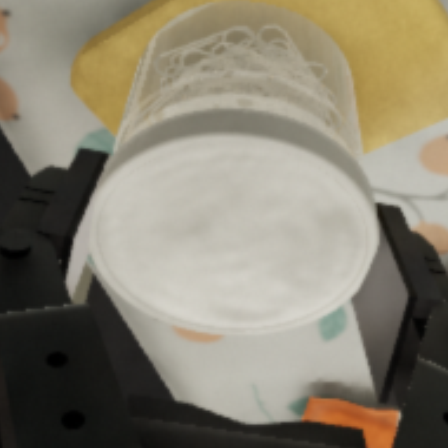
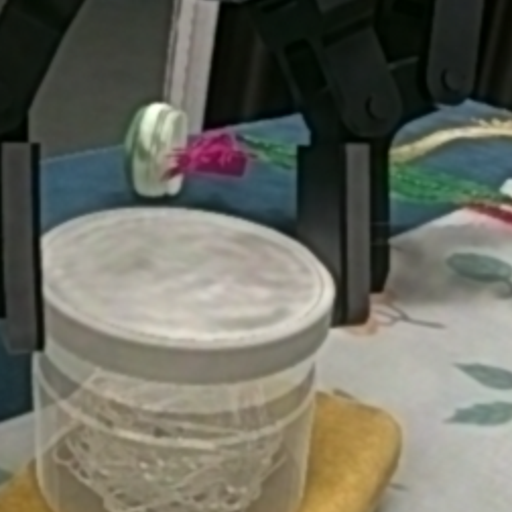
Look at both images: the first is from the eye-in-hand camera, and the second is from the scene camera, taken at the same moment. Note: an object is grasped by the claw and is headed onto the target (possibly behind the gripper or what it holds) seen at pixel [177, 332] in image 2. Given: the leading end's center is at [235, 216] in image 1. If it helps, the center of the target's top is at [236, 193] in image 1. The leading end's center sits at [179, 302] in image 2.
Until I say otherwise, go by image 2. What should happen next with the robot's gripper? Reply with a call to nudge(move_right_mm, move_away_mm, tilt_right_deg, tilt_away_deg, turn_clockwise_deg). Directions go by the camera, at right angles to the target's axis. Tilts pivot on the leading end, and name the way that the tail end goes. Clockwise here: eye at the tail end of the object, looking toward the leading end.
nudge(0.0, -0.2, 0, 0, 0)
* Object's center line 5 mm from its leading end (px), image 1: [233, 235]
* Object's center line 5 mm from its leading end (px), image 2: [181, 279]
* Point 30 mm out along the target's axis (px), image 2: [188, 194]
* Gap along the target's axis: 7 mm
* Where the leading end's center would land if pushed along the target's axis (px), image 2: [177, 331]
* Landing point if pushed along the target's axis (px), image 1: [237, 193]
